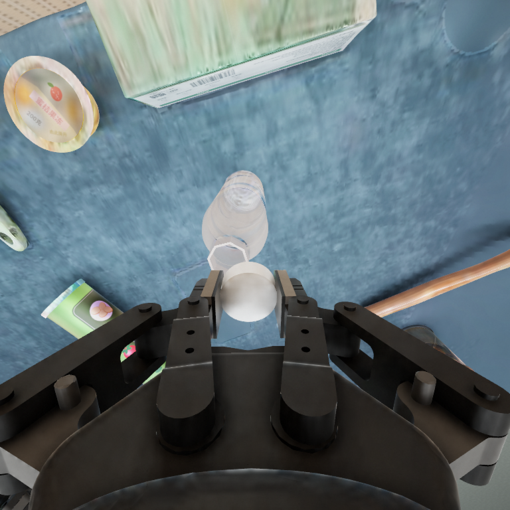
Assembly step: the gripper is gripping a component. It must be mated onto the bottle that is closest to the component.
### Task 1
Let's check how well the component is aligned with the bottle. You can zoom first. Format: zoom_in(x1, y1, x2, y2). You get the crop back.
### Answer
zoom_in(150, 220, 300, 370)
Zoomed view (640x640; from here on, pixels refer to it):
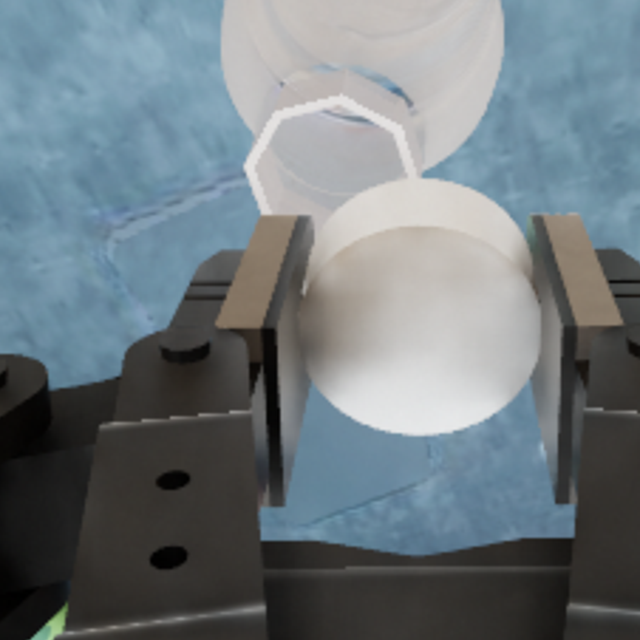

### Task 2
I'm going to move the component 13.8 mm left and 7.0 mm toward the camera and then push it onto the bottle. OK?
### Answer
Yes. It's already straight, so go ahead.

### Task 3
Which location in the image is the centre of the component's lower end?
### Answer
(420, 281)

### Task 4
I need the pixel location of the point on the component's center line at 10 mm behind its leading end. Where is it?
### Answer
(420, 321)

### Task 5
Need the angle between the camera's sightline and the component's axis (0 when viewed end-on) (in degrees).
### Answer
30 degrees

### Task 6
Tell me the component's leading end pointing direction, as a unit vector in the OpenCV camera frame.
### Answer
[-0.02, -0.40, 0.91]

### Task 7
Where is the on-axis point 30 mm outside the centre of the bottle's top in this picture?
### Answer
(308, 283)

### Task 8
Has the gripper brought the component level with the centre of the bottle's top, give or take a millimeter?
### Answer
no

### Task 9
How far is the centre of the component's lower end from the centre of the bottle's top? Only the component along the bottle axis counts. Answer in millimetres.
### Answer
14.1 mm

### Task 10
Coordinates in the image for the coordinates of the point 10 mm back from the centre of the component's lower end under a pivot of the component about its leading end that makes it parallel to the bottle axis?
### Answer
(418, 321)

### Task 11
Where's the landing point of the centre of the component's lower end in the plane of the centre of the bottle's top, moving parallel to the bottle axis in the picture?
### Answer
(422, 232)

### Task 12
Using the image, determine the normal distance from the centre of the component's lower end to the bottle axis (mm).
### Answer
15.5 mm
